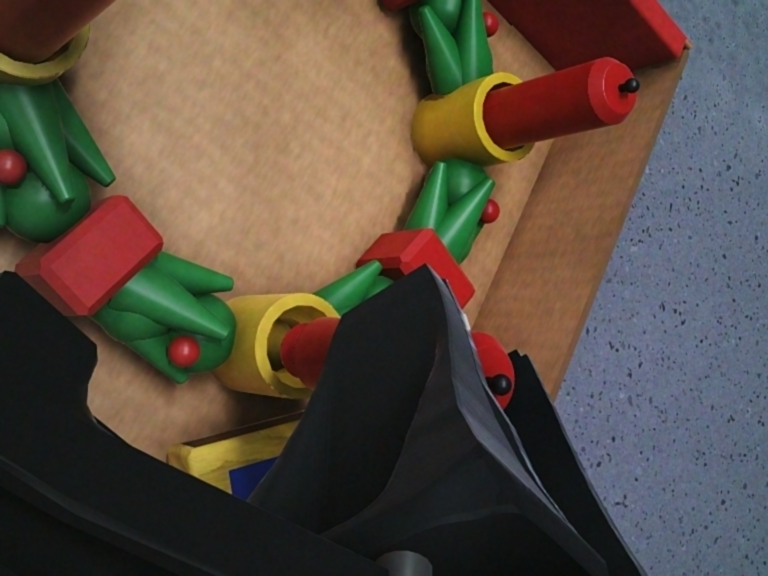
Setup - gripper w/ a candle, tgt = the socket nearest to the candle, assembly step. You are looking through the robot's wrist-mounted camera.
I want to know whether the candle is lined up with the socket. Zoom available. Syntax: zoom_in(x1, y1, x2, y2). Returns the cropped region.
zoom_in(230, 280, 380, 430)
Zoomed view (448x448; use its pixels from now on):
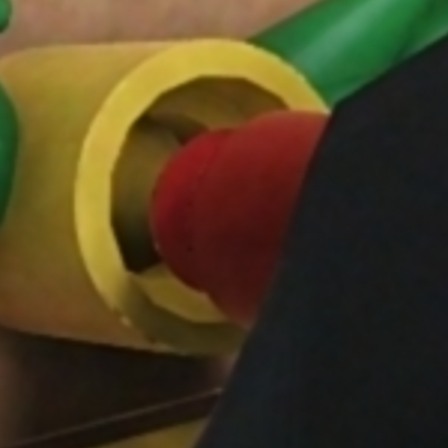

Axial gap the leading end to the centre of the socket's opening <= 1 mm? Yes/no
No
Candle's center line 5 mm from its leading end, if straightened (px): [250, 212]
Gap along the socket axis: 4.3 mm
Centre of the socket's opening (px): [218, 198]
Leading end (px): [215, 210]

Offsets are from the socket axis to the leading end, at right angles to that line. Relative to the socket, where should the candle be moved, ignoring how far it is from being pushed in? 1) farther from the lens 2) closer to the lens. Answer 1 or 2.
1

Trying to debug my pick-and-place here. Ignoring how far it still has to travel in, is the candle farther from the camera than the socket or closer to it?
Closer
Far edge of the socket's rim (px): [322, 204]
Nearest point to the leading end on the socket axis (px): [248, 199]
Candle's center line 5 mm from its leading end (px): [249, 216]
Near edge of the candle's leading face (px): [142, 206]
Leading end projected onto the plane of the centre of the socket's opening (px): [186, 208]

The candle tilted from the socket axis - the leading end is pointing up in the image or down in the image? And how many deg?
Up, 3°
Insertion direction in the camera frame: [-0.58, 0.03, 0.81]
